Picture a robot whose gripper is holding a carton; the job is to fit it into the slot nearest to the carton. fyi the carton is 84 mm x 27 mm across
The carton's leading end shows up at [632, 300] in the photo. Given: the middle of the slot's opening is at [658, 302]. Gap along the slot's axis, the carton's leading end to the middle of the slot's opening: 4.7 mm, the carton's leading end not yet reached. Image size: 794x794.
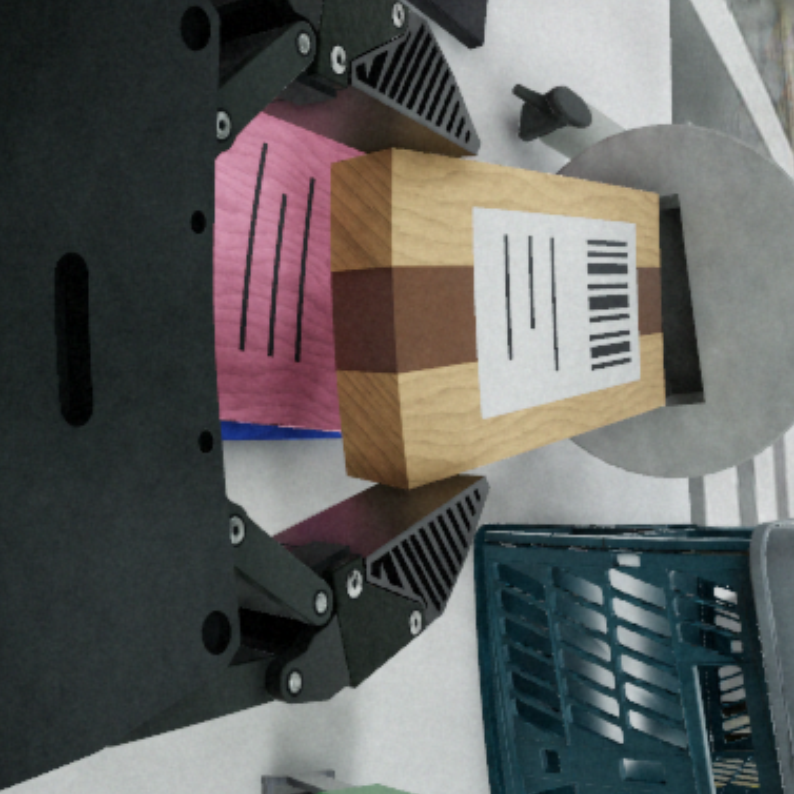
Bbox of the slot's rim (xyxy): [615, 193, 705, 408]
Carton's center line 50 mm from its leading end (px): [557, 305]
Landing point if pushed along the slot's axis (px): [636, 300]
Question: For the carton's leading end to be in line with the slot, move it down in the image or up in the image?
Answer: Down
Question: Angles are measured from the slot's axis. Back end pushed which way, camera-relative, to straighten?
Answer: Toward the camera.
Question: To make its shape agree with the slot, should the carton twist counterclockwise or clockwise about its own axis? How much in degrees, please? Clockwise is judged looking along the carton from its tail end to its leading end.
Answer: Counterclockwise, 6 degrees
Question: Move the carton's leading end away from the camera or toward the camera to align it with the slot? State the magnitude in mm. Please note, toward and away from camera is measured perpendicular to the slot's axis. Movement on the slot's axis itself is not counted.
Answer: Toward, 10 mm
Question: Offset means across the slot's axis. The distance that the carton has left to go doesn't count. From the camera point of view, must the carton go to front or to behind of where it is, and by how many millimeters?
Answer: To front, 10 mm
